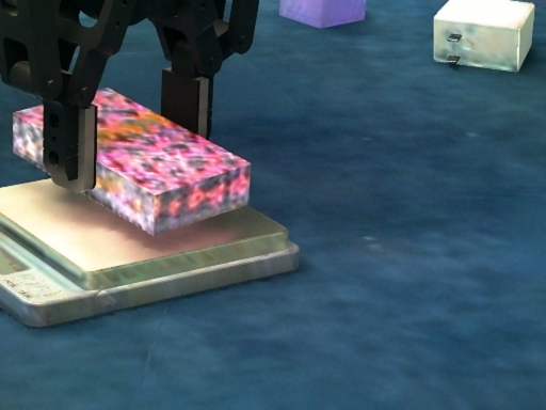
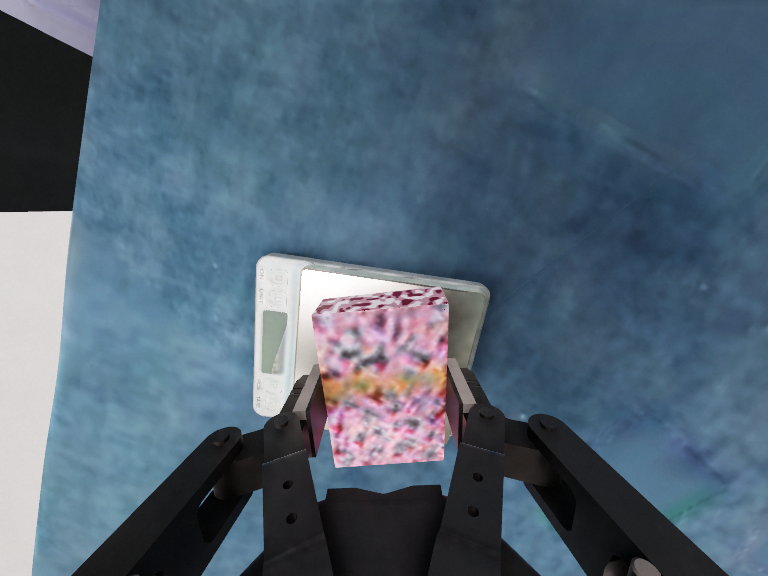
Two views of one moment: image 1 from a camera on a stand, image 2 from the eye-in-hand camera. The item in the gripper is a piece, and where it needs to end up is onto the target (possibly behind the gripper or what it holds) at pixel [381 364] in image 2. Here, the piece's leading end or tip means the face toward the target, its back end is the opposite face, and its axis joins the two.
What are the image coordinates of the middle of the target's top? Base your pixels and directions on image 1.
(128, 210)
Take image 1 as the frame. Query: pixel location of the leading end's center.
(127, 178)
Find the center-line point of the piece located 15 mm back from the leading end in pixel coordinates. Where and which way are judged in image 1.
(131, 146)
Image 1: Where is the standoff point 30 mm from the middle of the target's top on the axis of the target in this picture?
(130, 144)
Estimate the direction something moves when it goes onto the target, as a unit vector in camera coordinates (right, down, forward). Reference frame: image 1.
[-0.05, 0.93, 0.36]
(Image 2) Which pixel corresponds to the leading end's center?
(385, 371)
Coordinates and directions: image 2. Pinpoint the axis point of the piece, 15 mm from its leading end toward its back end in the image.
(385, 392)
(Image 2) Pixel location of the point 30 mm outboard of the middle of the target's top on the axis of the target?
(380, 398)
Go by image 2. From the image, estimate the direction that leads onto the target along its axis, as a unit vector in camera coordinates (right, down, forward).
[0.01, -0.28, 0.96]
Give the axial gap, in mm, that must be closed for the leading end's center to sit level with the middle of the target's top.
13.1 mm
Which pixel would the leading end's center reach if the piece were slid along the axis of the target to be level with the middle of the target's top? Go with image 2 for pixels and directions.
(385, 358)
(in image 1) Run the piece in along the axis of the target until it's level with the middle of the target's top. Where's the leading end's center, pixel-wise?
(126, 206)
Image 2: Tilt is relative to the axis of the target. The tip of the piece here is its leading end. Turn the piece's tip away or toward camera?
away
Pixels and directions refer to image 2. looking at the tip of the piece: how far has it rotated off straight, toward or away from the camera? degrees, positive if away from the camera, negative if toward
-6°
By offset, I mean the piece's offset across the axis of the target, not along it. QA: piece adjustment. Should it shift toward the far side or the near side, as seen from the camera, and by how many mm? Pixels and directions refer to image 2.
Far side, 4.1 mm
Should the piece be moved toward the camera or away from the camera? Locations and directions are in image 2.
away from the camera
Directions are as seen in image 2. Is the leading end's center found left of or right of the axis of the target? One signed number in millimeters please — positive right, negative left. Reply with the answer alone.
2.2
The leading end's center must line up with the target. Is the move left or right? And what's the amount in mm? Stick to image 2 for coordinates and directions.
left, 2.2 mm
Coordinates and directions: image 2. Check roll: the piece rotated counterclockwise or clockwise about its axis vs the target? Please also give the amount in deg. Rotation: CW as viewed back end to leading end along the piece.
counterclockwise, 12°
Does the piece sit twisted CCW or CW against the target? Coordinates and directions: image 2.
It sits twisted 12° CCW.
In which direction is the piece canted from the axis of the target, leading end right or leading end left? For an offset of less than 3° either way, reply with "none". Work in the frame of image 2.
none
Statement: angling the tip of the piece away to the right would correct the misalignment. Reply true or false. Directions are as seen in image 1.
true
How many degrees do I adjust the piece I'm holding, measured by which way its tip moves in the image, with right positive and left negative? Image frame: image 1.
5°
